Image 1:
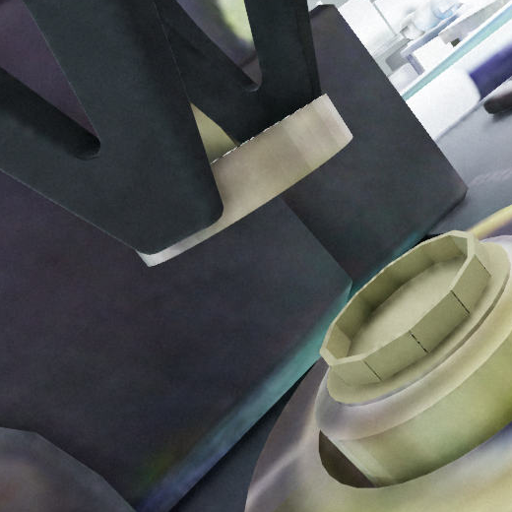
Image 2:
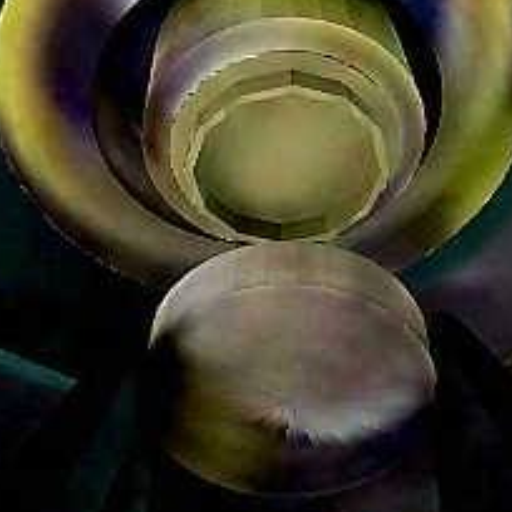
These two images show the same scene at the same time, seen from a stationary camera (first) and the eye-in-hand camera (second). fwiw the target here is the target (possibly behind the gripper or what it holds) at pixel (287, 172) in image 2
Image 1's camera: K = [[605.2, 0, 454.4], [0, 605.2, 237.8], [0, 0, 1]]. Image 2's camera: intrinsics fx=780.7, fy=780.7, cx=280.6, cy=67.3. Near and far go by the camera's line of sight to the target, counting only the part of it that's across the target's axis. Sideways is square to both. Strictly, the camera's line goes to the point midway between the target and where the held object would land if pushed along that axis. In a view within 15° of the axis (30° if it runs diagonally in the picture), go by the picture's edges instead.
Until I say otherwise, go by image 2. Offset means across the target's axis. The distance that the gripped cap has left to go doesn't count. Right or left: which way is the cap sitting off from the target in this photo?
left

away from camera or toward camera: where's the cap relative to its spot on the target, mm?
away from camera, 10.7 mm

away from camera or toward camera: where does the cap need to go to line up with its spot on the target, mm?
toward camera, 10.7 mm

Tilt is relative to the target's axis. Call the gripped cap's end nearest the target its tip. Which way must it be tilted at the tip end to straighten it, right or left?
left

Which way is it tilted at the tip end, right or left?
right

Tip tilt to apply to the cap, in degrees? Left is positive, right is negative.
+3°

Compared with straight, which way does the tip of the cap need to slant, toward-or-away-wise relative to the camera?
Toward the camera
